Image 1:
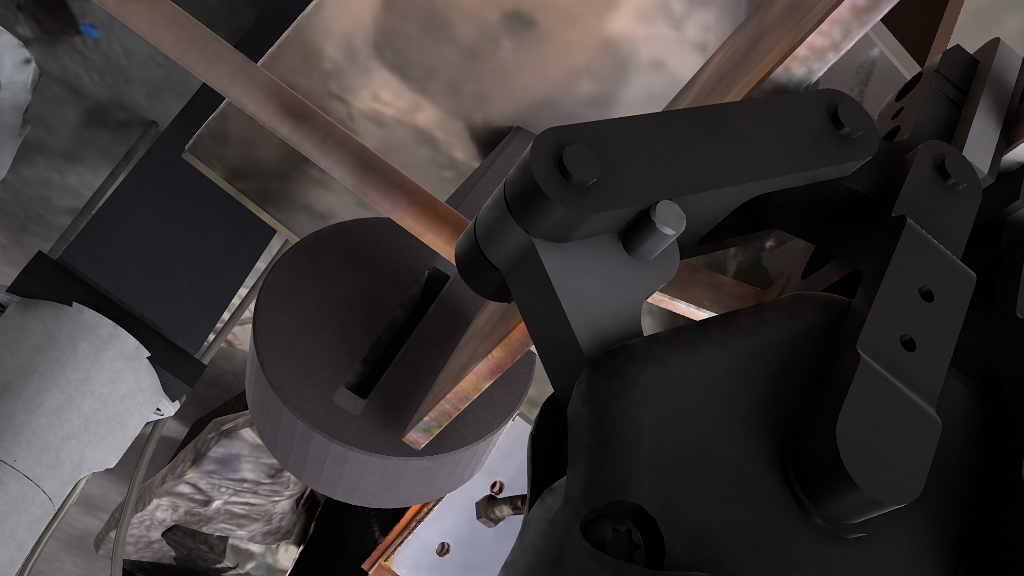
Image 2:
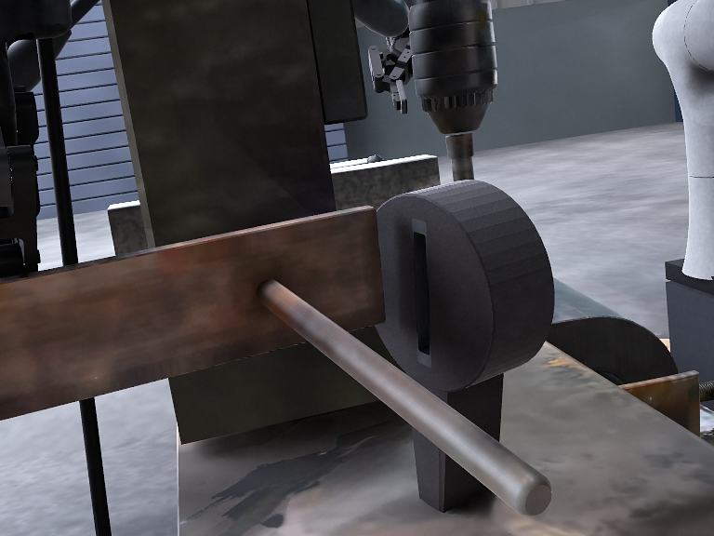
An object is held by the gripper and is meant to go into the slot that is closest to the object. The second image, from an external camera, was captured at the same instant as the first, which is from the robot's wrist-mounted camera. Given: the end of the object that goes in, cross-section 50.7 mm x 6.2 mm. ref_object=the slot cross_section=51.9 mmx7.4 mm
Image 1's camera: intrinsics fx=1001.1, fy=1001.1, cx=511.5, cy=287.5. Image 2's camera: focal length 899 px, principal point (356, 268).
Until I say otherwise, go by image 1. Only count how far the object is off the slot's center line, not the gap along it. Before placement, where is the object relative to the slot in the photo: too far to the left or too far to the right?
It's too far to the right.

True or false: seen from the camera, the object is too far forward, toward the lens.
True

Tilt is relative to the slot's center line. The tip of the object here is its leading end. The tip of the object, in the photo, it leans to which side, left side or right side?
left

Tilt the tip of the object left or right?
Right
